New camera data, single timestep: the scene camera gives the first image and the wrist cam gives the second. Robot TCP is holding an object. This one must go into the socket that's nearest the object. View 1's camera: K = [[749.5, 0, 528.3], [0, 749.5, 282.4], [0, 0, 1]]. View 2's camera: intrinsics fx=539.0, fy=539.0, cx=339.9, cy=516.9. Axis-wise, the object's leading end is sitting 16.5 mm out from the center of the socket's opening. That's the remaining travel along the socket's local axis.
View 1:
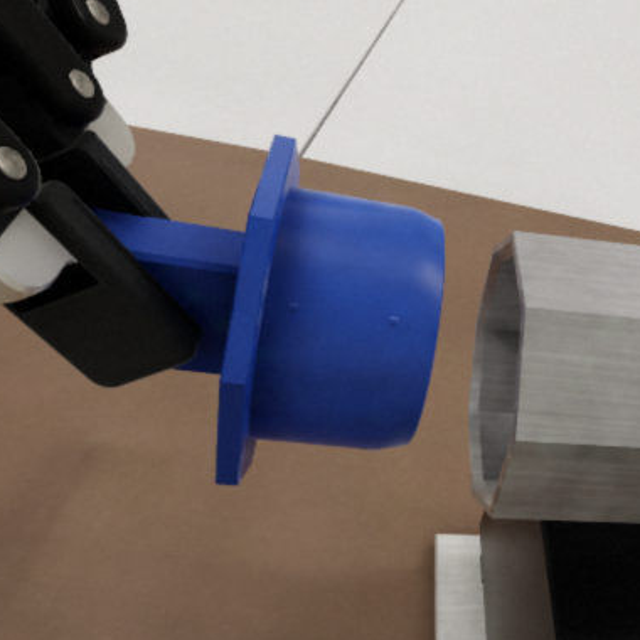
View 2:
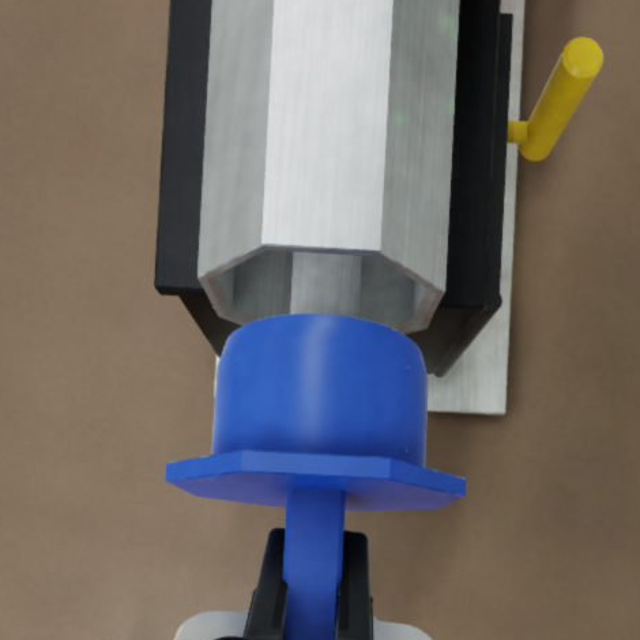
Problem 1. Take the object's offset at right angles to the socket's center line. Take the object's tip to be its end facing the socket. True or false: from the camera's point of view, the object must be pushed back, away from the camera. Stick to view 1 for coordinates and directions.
True
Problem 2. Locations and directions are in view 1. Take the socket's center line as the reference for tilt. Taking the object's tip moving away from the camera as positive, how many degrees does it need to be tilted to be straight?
-3°
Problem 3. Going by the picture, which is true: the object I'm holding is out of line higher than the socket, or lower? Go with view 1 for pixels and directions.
higher
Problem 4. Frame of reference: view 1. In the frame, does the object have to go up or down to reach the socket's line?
It has to go down in the frame.
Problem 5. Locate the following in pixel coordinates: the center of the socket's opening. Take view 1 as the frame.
[491, 370]
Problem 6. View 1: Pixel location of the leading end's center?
[421, 331]
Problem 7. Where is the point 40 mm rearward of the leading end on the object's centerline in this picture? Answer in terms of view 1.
[212, 302]
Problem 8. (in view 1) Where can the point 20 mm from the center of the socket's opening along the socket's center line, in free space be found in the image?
[398, 363]
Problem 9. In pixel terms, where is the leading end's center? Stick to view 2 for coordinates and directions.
[324, 357]
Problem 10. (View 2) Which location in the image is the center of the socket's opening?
[322, 305]
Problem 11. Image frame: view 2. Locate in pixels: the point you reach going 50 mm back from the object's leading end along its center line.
[313, 570]
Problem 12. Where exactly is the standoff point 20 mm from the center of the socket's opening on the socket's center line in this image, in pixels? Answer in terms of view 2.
[318, 383]
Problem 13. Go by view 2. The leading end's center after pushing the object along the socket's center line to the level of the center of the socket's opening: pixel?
[328, 287]
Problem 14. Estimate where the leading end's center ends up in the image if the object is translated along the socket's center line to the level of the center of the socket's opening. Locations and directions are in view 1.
[501, 337]
